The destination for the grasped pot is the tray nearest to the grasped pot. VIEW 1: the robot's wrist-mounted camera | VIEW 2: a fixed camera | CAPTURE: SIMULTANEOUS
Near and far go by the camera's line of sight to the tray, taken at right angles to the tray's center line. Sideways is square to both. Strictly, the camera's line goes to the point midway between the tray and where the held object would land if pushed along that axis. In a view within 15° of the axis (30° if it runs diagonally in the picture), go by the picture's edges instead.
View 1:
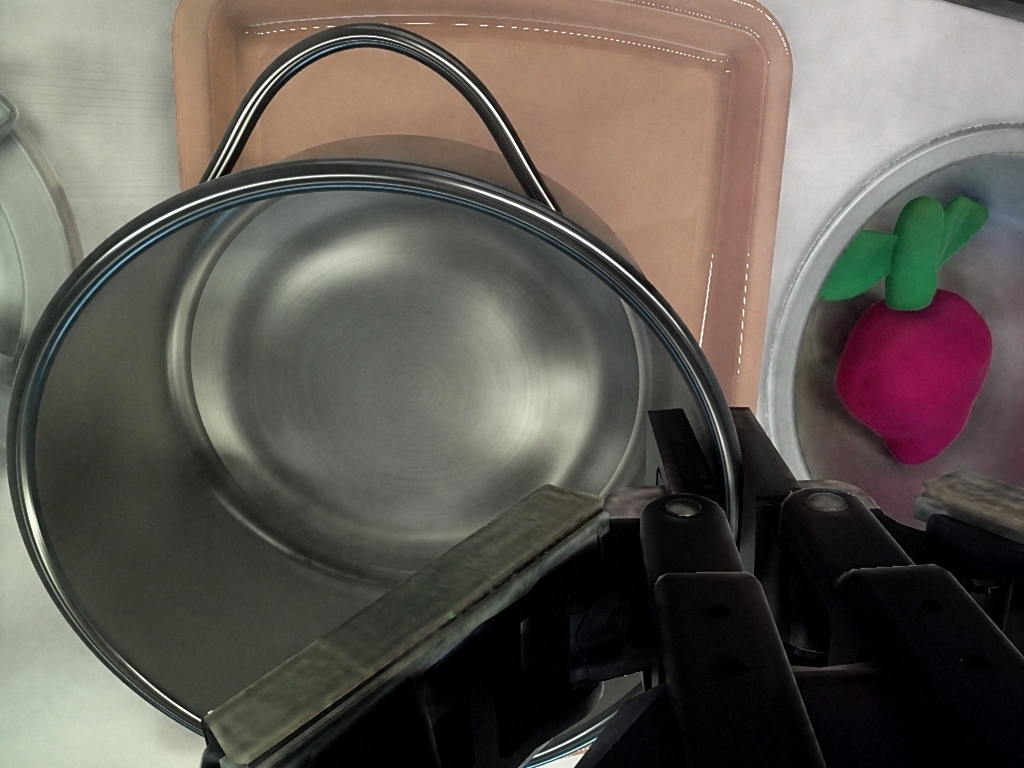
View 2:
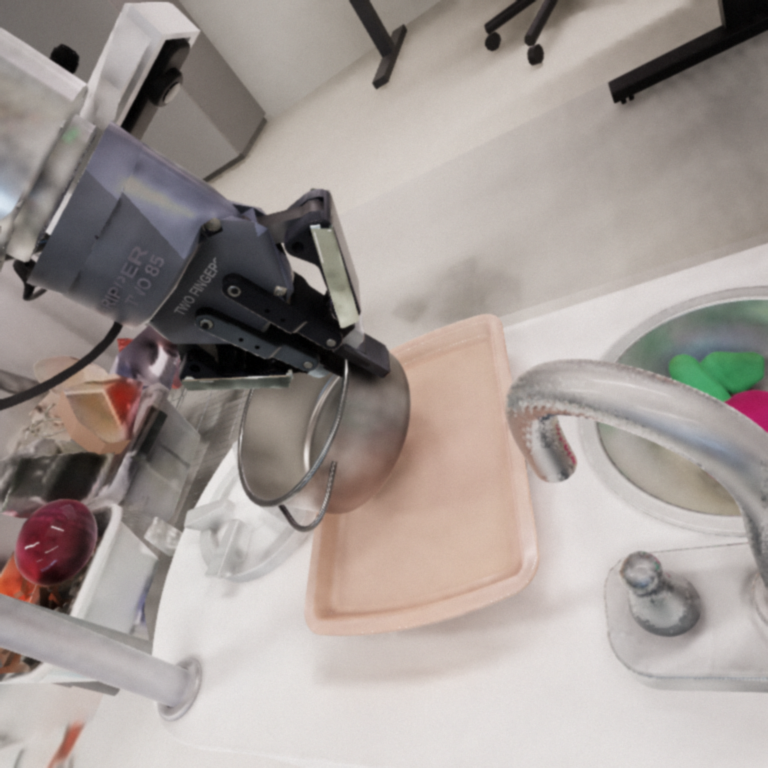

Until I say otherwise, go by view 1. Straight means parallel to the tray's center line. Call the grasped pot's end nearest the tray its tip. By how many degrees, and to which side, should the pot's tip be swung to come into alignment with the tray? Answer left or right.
17 degrees, left
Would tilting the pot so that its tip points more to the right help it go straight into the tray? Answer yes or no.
no
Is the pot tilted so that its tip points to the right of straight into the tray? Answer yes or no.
yes
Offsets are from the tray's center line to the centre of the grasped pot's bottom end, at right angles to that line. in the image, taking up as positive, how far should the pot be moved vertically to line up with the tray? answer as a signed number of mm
-14.9 mm
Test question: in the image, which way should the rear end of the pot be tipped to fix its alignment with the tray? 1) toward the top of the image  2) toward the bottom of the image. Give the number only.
1
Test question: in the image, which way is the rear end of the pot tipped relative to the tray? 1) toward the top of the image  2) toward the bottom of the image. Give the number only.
2
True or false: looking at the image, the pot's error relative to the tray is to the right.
False
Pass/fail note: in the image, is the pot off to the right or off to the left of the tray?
Off to the left
